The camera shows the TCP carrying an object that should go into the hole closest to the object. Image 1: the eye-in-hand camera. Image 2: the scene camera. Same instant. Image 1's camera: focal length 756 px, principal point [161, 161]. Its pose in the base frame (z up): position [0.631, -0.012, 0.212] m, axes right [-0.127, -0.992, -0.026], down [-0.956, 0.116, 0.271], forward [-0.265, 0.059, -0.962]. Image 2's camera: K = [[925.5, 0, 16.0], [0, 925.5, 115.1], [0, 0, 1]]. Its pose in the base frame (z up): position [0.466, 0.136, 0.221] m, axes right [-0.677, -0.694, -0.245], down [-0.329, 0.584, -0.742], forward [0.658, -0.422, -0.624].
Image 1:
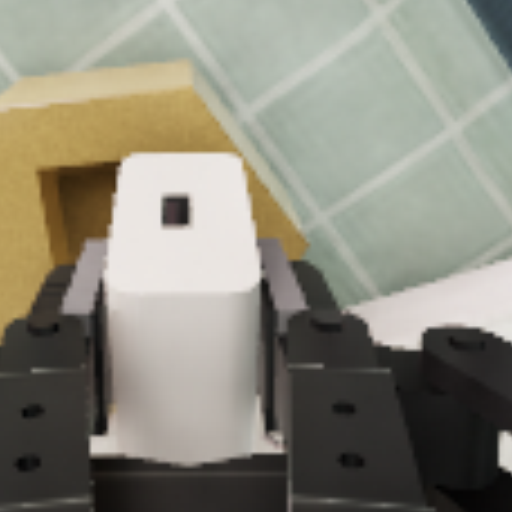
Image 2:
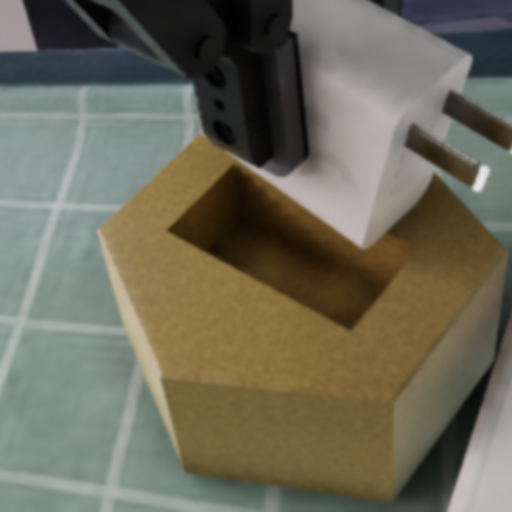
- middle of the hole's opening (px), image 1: [111, 265]
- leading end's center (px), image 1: [182, 248]
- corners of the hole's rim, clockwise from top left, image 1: [36, 169], [156, 156], [180, 355], [68, 365]
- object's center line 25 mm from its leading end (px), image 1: [183, 317]
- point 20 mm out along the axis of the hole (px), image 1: [102, 302]
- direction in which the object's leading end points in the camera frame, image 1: [0.02, -0.45, 0.89]
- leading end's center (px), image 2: [308, 167]
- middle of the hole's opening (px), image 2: [286, 239]
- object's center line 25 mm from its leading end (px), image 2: [320, 100]
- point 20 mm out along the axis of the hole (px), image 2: [280, 181]
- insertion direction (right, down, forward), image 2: [0.25, 0.74, 0.62]
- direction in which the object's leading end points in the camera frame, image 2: [0.12, 0.66, 0.74]
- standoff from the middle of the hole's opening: 7 mm
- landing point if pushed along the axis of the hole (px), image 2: [309, 185]
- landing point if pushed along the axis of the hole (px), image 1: [182, 238]
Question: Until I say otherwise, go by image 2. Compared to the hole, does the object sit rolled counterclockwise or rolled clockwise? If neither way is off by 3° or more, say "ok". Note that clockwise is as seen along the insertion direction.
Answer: clockwise
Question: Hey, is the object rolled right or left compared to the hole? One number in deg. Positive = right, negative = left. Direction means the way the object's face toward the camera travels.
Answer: -5
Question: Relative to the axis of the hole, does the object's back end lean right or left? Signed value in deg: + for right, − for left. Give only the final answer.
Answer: 8
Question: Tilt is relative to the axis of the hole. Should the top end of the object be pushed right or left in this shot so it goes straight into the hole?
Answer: Left.
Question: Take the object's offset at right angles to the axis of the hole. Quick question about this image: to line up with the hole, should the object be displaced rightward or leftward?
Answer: It should be displaced leftward.
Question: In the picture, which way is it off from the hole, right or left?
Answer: right
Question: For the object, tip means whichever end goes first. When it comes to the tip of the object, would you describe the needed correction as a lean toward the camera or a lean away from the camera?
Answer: Toward
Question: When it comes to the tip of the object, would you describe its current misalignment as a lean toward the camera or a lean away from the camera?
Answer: Away
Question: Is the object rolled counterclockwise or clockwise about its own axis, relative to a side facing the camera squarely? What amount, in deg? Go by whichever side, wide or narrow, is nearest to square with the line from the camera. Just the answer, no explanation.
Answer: 31° clockwise
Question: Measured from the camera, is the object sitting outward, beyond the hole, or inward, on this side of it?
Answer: Outward
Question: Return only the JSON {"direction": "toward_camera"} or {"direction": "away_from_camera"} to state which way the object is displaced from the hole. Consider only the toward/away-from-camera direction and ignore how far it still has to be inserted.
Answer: {"direction": "away_from_camera"}
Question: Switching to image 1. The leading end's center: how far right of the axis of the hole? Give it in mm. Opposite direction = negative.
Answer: 16
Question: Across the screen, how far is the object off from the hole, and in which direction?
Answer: 16 mm to the right
